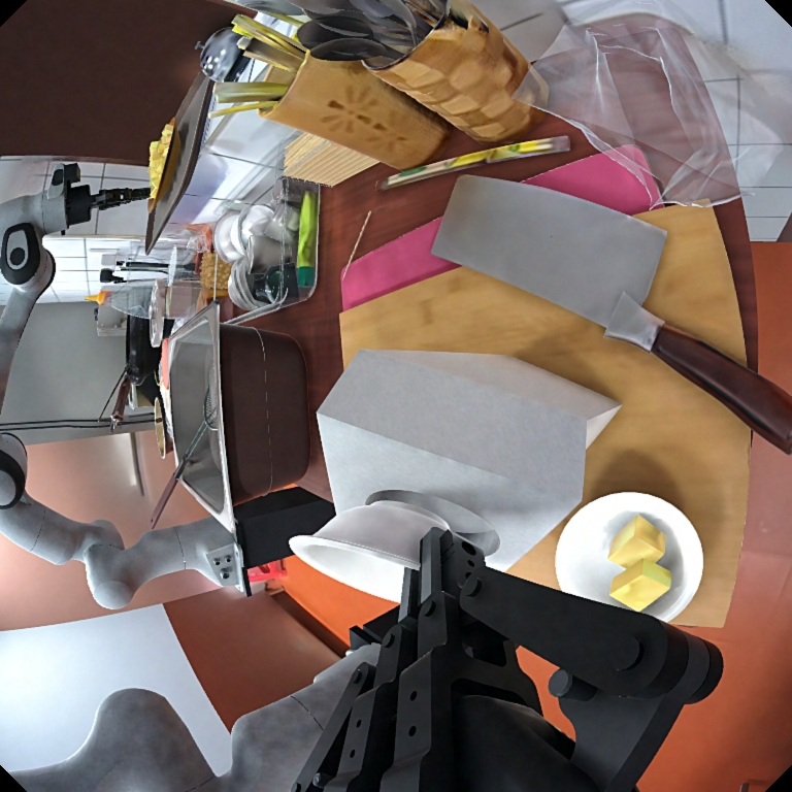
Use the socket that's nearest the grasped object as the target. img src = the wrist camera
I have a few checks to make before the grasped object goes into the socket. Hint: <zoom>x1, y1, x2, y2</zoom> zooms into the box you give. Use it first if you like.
<zoom>270, 260, 590, 580</zoom>
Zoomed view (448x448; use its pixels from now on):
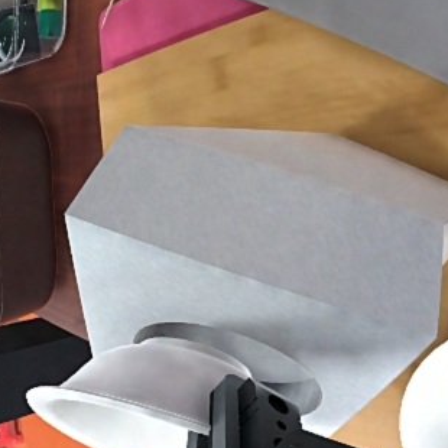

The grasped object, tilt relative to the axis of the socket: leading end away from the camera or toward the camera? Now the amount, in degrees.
toward, 2°

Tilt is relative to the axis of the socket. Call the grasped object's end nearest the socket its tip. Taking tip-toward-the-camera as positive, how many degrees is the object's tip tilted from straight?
2 degrees

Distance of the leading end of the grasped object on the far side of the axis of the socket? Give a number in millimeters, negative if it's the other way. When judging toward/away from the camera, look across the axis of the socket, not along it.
-8

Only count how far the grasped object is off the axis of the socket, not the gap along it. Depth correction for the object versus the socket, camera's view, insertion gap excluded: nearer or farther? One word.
farther

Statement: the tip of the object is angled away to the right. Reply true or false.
false

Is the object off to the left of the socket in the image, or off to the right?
It's off to the left.
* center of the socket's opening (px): (225, 377)
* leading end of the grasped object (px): (194, 365)
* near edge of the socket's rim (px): (244, 335)
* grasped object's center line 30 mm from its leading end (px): (168, 445)
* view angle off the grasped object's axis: 70°
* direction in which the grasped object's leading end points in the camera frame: [0.30, -0.73, 0.61]
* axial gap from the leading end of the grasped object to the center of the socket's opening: 3 mm
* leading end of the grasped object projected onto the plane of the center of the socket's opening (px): (197, 357)
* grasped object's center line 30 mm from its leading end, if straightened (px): (162, 442)
